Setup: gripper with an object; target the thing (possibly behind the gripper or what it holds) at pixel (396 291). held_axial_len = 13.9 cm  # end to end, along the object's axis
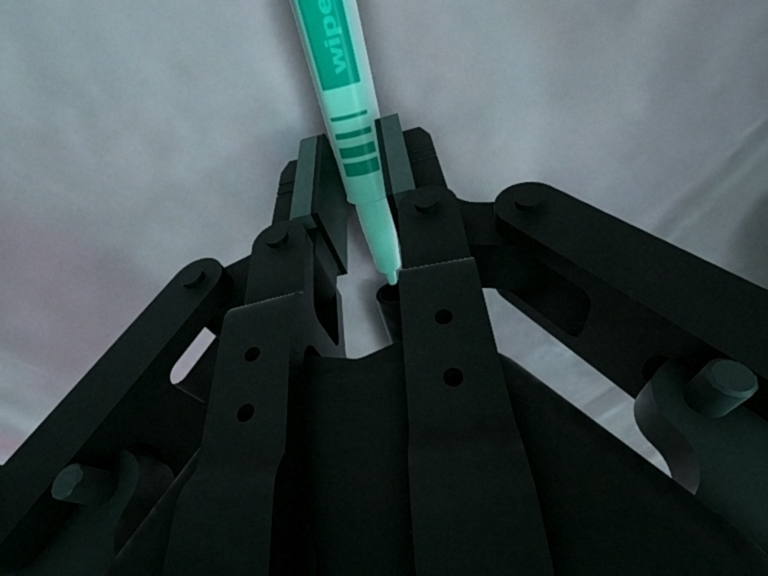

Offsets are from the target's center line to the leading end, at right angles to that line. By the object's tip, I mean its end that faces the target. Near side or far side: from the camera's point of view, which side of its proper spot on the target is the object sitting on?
Far side

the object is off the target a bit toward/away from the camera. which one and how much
away, 2.1 mm
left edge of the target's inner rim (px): (380, 295)
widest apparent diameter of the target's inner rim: 31 px
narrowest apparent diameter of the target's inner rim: 17 px

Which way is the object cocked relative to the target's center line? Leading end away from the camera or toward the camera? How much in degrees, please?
away, 1.0 degrees

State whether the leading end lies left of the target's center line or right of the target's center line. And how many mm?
left, 0.3 mm
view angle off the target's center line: 56.5 degrees
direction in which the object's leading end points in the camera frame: [0.21, 0.81, 0.55]
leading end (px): (393, 283)
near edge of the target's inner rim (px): (398, 300)
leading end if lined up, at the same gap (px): (394, 286)

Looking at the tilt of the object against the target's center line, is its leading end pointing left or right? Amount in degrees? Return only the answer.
left, 0.3 degrees
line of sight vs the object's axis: 56.8 degrees
